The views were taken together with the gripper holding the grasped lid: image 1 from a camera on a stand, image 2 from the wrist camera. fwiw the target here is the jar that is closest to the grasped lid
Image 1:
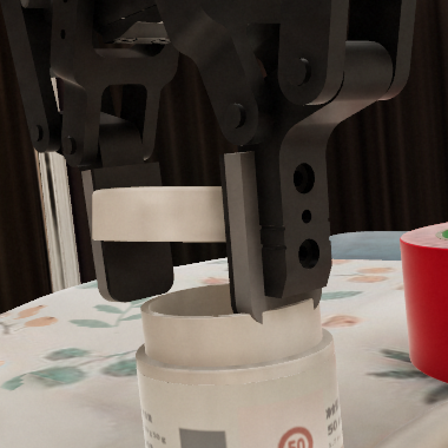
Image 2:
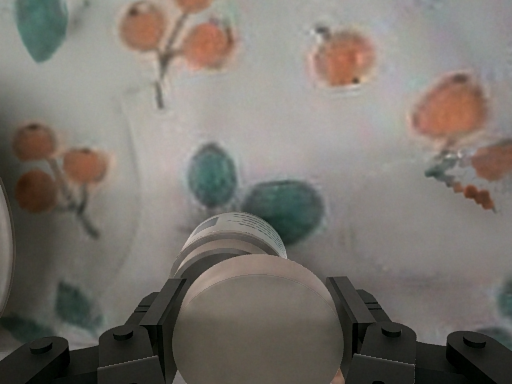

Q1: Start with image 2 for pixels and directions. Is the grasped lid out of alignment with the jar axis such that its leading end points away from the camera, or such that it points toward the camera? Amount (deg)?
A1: Toward, 8 degrees
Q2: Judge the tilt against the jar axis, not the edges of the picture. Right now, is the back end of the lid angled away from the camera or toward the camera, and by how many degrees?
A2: Away from the camera, 8 degrees
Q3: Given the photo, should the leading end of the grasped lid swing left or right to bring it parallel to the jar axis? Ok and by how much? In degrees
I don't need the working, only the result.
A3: Right, 1 degree
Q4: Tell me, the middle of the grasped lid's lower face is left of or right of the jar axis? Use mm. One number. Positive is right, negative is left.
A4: 11.3
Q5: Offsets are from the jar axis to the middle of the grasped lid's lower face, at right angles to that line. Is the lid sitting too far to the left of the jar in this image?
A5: No
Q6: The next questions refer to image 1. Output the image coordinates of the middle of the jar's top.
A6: (228, 297)
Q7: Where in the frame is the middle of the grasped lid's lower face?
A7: (193, 239)
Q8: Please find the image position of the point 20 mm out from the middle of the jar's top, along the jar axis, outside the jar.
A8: (219, 215)
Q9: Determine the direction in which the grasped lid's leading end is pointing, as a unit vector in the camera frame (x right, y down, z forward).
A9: [0.00, 1.00, 0.02]
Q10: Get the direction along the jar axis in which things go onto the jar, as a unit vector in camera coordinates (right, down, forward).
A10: [0.11, 0.99, 0.11]
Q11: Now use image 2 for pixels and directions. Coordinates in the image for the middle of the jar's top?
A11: (226, 305)
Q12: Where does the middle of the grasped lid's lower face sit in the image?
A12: (258, 325)
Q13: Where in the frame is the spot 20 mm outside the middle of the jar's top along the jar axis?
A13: (221, 334)
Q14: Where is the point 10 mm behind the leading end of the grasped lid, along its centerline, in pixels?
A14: (257, 345)
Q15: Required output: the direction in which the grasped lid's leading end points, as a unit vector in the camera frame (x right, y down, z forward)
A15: [0.01, -0.31, 0.95]
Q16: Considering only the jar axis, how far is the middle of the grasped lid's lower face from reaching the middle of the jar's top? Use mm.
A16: 13.9 mm
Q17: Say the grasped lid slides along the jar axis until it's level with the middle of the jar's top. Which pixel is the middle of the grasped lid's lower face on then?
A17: (258, 306)
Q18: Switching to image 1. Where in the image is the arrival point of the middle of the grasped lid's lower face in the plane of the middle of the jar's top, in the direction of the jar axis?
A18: (199, 294)
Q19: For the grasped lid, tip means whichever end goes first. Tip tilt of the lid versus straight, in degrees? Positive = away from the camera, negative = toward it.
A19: -5°
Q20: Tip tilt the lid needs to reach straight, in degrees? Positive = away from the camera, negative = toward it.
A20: +5°
